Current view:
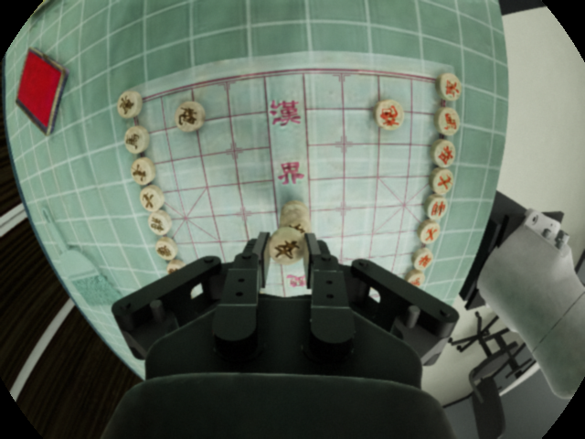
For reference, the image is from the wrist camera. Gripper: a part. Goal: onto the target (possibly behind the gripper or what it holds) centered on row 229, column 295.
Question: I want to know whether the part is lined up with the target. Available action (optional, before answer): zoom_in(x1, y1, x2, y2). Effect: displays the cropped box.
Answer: zoom_in(230, 190, 330, 290)
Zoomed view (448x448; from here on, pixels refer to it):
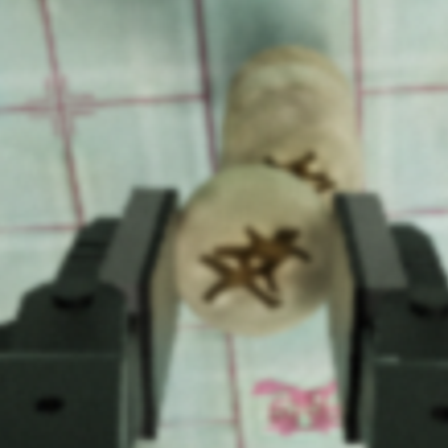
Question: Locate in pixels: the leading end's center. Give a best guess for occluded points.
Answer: (254, 238)
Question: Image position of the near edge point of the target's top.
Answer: (293, 113)
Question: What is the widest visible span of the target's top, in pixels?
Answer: 144 px
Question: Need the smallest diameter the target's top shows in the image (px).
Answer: 124 px
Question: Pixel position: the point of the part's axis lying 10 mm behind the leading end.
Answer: (253, 265)
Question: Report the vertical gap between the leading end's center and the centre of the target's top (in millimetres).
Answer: 19.7 mm
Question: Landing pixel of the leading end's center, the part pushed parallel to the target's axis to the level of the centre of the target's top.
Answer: (257, 175)
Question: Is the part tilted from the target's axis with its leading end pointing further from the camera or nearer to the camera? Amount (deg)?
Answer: Further, 11°
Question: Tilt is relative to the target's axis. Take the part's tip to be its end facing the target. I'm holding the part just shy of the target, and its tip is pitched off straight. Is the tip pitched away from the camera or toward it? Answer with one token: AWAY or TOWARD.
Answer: AWAY
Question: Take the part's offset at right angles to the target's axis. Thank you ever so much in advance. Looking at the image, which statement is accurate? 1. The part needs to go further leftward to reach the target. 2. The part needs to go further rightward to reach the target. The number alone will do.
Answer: 2
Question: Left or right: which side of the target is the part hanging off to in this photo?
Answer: left
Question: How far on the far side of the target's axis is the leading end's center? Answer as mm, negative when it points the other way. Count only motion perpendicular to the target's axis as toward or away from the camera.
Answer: -0.4
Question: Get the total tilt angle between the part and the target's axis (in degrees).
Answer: 11°
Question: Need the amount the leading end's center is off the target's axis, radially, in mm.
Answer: 5.8 mm
